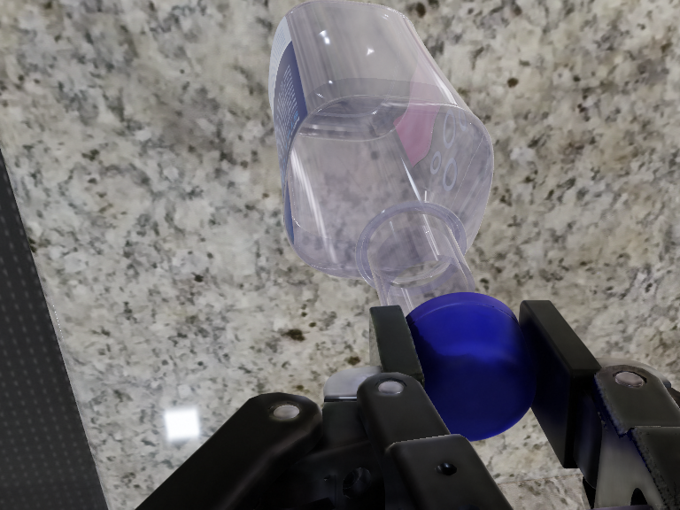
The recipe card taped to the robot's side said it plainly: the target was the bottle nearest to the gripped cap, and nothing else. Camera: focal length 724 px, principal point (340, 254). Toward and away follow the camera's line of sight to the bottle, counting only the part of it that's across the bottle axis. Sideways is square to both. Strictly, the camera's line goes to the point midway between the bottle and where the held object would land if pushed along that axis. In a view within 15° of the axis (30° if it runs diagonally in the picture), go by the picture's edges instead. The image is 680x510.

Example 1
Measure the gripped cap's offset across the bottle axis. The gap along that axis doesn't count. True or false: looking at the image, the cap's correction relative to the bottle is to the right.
False
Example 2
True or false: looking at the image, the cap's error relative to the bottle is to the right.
True
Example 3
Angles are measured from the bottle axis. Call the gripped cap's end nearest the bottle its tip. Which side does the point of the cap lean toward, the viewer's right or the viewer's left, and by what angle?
The viewer's right, 4°
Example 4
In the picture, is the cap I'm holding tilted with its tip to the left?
No
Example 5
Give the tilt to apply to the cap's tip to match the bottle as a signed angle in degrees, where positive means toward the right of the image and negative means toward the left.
-4°
